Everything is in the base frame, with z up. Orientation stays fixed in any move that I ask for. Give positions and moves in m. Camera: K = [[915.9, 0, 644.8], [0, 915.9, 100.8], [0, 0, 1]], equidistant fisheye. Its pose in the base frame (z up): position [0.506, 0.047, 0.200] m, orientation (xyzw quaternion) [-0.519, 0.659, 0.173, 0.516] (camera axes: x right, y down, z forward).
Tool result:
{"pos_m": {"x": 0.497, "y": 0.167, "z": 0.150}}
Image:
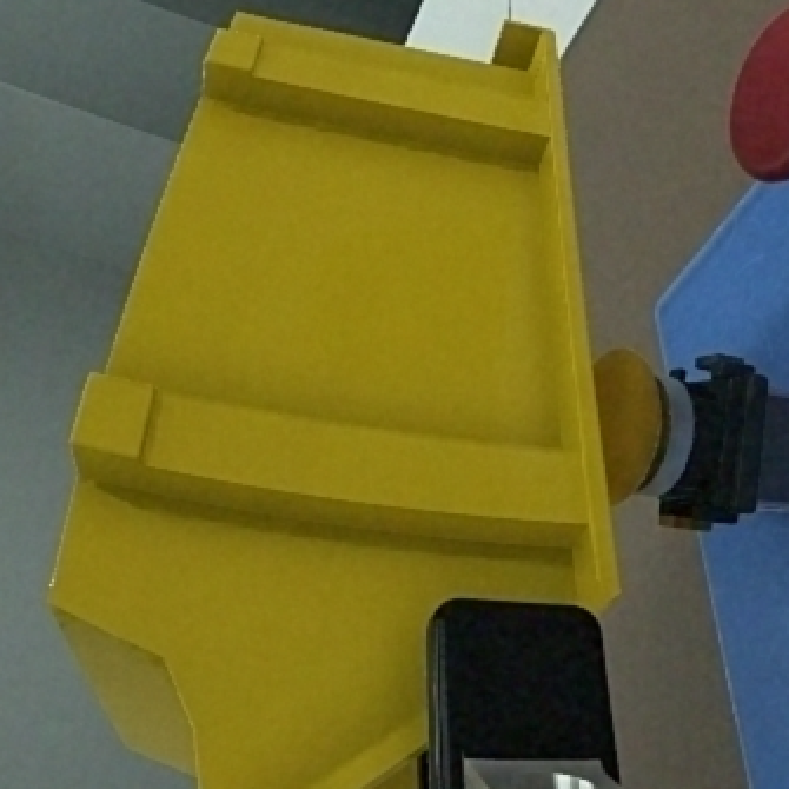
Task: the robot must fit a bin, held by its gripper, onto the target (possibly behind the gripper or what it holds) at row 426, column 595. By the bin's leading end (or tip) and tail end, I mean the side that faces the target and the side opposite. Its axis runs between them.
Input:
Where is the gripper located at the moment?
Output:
{"x": 0.497, "y": 0.167, "z": 0.150}
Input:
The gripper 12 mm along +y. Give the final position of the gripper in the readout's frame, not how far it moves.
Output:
{"x": 0.497, "y": 0.179, "z": 0.150}
